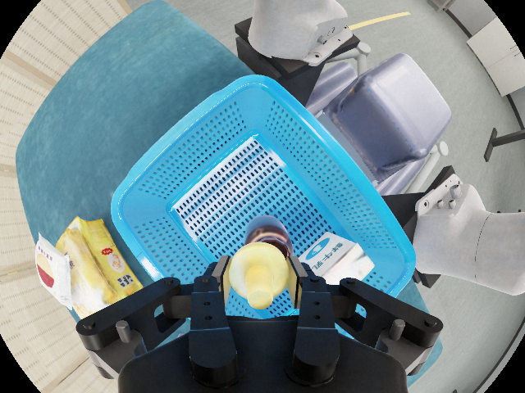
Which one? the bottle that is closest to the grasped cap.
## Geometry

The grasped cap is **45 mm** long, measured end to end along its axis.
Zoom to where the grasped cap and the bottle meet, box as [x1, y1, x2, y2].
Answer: [210, 220, 330, 340]
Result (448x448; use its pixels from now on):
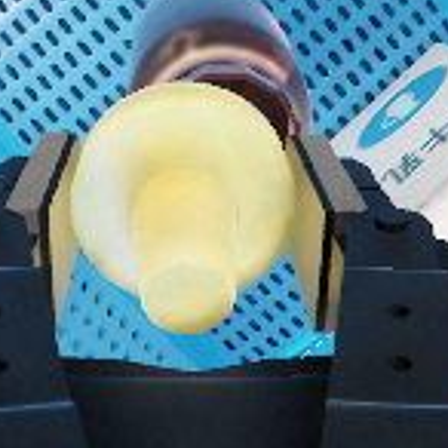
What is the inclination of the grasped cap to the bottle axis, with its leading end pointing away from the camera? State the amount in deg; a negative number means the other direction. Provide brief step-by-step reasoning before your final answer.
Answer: If it were straight, the grasped cap would be seen about 18° from end-on
It's seen about 23° from end-on
Its tail end leans 23 - 18 = 5° further from the camera, so its leading end points nearer to the camera
So: -5
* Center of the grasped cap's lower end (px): (182, 180)
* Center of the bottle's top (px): (226, 145)
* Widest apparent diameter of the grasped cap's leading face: 207 px
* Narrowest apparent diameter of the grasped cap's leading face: 186 px
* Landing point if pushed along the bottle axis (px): (183, 147)
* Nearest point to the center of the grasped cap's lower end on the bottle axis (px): (232, 177)
